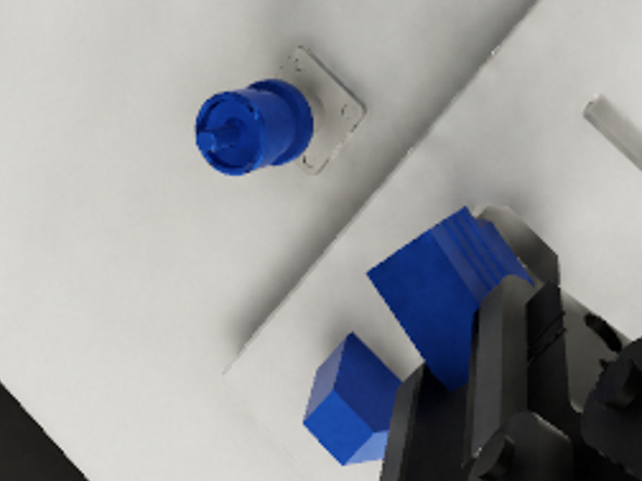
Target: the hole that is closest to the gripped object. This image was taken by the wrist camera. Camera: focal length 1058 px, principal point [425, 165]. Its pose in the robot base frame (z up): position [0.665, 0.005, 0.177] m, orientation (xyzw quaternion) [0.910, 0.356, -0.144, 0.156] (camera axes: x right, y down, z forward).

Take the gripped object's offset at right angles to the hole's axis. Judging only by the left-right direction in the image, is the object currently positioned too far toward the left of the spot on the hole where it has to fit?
Yes

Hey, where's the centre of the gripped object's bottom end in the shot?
[494, 265]

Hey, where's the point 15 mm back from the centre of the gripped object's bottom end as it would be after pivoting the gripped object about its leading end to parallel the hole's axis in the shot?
[462, 292]

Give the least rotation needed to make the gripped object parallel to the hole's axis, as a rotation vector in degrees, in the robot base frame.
[1, 0, 0]

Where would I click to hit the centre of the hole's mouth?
[513, 251]

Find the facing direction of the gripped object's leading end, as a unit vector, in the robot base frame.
[0.00, -0.01, -1.00]

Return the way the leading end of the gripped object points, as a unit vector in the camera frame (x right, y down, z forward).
[0.37, -0.17, 0.91]

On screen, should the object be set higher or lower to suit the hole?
higher

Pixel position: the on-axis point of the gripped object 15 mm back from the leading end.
[463, 291]

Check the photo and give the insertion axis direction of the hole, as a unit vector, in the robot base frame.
[0.00, 0.00, -1.00]

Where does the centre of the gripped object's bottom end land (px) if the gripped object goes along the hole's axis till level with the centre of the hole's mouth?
[499, 260]
